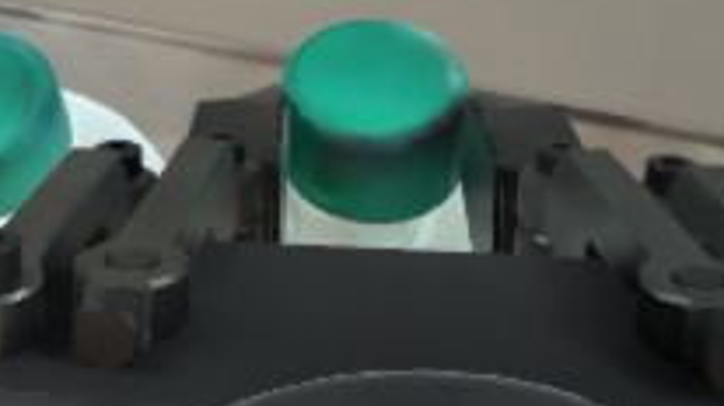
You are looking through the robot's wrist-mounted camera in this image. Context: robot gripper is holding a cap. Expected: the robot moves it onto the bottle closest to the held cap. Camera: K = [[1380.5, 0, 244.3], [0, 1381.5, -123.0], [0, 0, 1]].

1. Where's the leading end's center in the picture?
(371, 153)
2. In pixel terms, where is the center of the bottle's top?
(349, 157)
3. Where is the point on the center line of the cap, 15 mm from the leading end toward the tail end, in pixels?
(375, 88)
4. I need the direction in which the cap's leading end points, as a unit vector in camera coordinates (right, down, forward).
[0.01, 0.81, 0.58]
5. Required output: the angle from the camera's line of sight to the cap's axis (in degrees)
43°
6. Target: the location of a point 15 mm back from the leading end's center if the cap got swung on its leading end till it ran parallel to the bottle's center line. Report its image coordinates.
(373, 108)
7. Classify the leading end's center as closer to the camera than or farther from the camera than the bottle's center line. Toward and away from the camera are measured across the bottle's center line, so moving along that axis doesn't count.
closer
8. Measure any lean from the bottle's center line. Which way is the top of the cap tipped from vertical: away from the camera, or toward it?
away
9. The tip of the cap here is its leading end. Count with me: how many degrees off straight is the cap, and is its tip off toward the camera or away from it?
15 degrees, toward the camera.
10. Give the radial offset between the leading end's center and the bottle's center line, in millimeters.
4 mm
